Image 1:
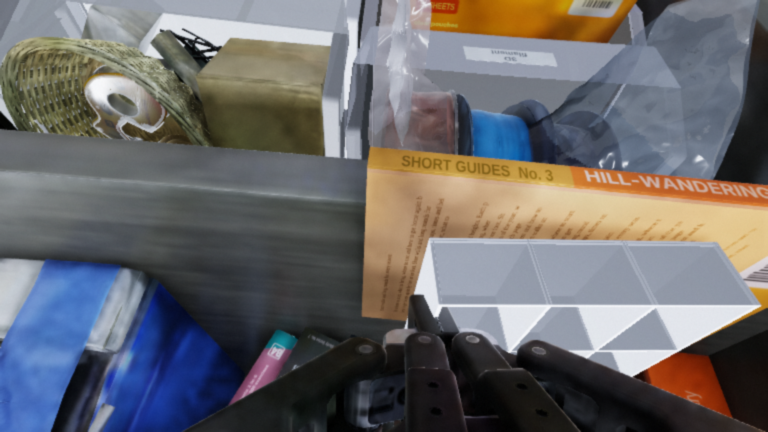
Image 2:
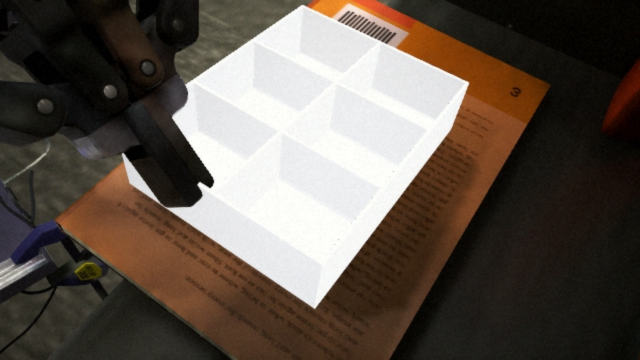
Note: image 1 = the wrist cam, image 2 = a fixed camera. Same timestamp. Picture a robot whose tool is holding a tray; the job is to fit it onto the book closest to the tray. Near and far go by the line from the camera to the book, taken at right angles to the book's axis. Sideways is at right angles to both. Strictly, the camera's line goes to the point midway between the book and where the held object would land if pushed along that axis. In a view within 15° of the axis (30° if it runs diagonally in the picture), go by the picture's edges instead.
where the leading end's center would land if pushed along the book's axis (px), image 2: [303, 167]
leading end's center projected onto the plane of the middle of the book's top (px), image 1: [531, 274]
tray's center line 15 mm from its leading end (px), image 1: [543, 322]
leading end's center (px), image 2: [304, 154]
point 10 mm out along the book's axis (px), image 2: [340, 128]
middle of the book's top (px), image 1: [572, 283]
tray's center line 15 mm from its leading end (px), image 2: [307, 129]
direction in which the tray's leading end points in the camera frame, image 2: [-0.11, 0.65, 0.75]
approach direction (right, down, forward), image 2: [-0.09, 0.57, 0.82]
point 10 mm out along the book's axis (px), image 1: [577, 301]
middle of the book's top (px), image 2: [338, 141]
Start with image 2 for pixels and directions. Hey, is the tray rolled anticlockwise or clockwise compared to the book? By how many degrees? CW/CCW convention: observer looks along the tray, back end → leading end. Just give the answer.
0 deg
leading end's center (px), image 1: [534, 293]
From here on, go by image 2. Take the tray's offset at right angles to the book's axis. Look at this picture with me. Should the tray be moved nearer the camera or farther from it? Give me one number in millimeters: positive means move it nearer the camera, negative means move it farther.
-17.9 mm
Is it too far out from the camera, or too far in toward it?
Too far in toward the camera, 17.9 mm.
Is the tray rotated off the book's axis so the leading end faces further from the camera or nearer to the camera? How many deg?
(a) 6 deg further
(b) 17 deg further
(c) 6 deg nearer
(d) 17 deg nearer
c
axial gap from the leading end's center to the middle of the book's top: 9.8 mm
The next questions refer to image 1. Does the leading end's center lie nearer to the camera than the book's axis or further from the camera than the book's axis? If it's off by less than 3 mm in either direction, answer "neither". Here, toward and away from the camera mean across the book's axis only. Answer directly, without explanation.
nearer
